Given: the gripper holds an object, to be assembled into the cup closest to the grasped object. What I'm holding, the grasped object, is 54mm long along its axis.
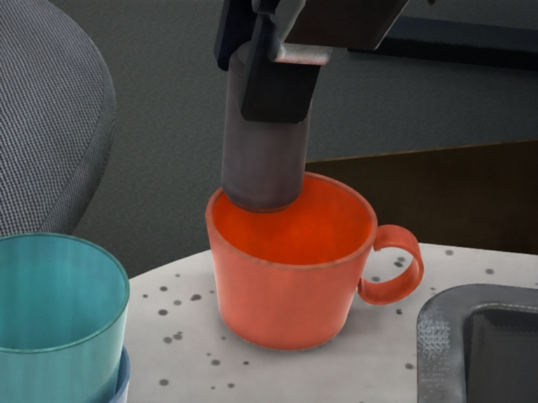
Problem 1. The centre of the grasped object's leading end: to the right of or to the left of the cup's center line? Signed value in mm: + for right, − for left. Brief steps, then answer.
Lower end at [260, 193], cup at [292, 216]
Gap along the axis ≈ 1.8 mm
Pushed straight in, it lands at [260, 198]
Its miss has a component of 33.0 px left
Scale that way ≈ 2.95 px/mm
Offset = 33.0 / 2.95 = 11.2 mm
Answer: -11.2
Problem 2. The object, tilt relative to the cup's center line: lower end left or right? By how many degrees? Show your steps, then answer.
Lower end at [260, 193]
20 mm back along its center line: [265, 144]
If it were straight, that would be at [265, 144]
The difference has a component of 0.2 px right
At about 3.0 px/mm, that's 0.2 / 3.0 = 0.1 mm
Its back end leans asin(0.1 / 20) = 0° that way
Answer: 0 deg
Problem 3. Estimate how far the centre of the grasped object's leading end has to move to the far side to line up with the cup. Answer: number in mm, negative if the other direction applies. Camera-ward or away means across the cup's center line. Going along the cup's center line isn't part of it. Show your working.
Lower end at [260, 193], cup at [292, 216]
Gap along the axis ≈ 1.8 mm
Pushed straight in, it lands at [260, 198]
Its miss has a component of 15.0 px to the far side
Scale that way ≈ 1.67 px/mm
Offset = 15.0 / 1.67 = 9.0 mm
Answer: -9.0
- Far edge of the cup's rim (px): [295, 172]
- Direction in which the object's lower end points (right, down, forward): [-0.08, 0.82, 0.57]
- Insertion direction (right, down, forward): [-0.07, 0.82, 0.56]
